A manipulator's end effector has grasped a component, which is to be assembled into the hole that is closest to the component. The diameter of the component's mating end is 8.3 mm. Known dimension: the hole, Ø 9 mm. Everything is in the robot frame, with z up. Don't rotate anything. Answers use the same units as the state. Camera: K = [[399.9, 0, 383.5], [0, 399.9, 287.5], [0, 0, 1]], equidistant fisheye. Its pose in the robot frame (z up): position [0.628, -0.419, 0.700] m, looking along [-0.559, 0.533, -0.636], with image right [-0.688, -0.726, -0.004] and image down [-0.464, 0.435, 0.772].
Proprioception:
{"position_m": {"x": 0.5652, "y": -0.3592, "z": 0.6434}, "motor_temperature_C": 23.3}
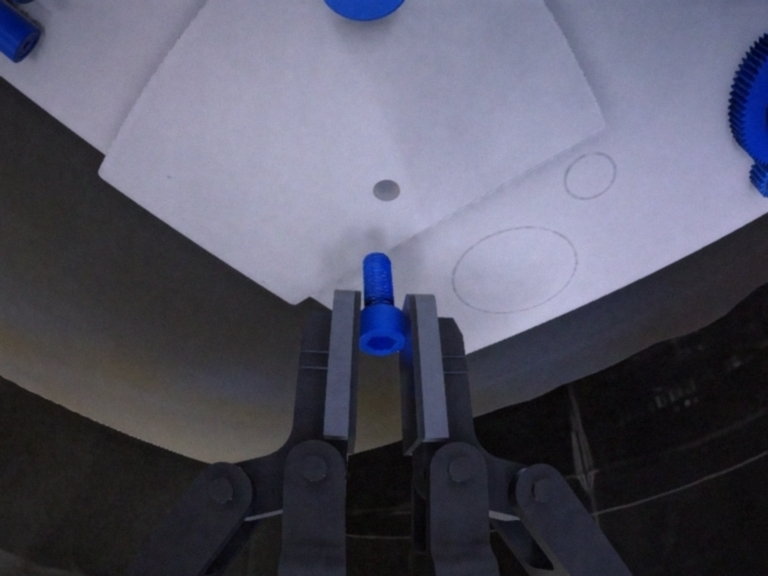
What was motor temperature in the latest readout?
23.3 C
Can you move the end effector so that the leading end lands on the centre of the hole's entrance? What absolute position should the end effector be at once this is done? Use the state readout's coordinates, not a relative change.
{"x": 0.5674, "y": -0.3653, "z": 0.6159}
